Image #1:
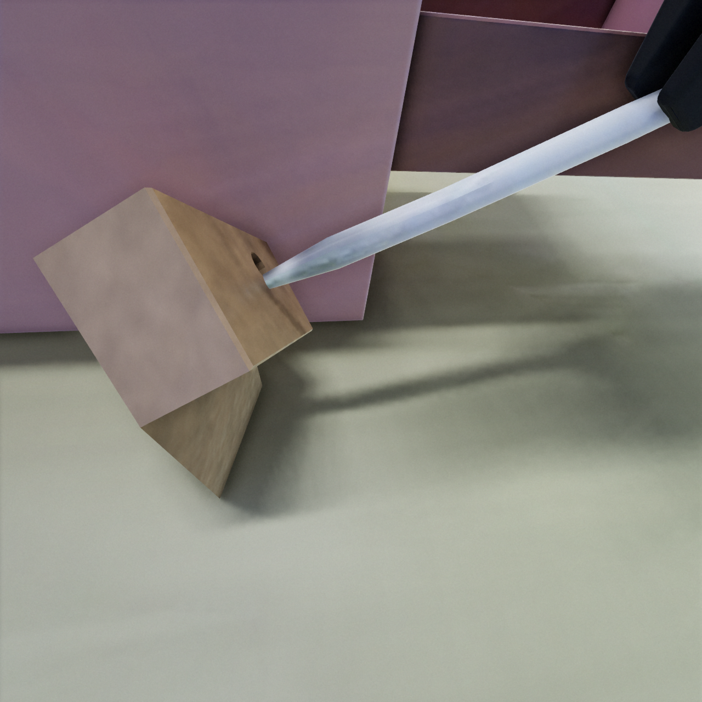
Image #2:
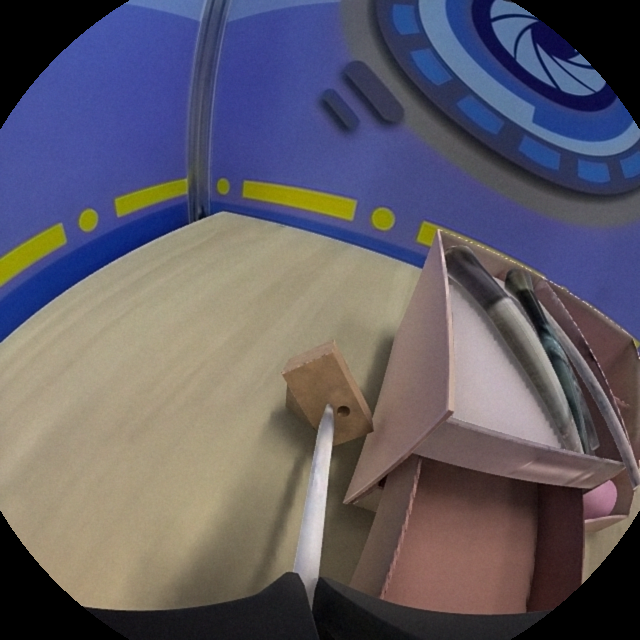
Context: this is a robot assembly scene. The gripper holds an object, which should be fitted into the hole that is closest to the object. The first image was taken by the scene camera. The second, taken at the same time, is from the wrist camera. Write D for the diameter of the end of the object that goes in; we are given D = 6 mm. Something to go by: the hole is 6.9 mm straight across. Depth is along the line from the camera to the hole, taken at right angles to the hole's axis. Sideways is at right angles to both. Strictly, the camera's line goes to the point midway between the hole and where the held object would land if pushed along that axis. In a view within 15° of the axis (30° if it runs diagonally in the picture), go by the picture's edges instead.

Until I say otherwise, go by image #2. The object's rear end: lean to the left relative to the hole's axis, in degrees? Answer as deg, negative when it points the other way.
1
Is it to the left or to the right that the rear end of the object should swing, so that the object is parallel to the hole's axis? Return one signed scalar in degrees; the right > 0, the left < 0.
1
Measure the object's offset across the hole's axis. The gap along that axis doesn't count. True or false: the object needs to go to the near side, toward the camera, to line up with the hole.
False
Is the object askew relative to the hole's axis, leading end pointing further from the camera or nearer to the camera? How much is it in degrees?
7 degrees nearer
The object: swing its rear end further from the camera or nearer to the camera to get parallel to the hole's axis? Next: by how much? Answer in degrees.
7 degrees nearer
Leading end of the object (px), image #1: (266, 281)
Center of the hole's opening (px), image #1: (260, 266)
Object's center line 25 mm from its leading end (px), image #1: (377, 232)
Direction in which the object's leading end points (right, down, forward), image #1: [-0.92, 0.40, 0.02]
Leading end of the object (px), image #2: (329, 406)
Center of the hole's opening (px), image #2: (343, 411)
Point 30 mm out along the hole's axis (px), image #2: (342, 451)
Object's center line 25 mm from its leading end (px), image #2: (324, 443)
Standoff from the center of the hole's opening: 1 mm
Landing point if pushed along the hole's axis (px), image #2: (329, 405)
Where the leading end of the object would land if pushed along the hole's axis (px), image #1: (261, 284)
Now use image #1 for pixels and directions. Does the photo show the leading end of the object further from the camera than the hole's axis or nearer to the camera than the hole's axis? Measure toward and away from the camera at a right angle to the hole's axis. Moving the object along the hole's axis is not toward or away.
Nearer
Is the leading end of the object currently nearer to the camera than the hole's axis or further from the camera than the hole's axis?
Nearer
